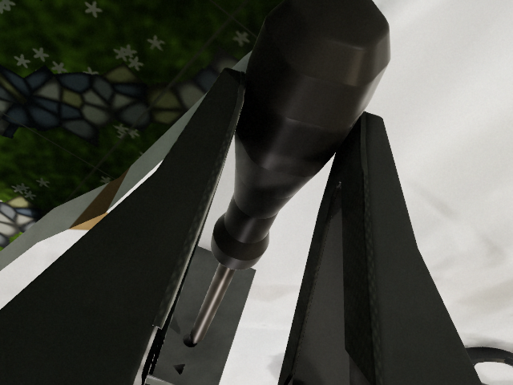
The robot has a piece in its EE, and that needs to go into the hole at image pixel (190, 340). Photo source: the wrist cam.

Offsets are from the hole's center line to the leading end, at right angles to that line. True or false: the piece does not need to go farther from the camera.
False
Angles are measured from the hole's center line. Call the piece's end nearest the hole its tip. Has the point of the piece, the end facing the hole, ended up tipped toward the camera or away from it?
Away from it
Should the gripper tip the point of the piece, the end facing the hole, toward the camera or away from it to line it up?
Toward the camera
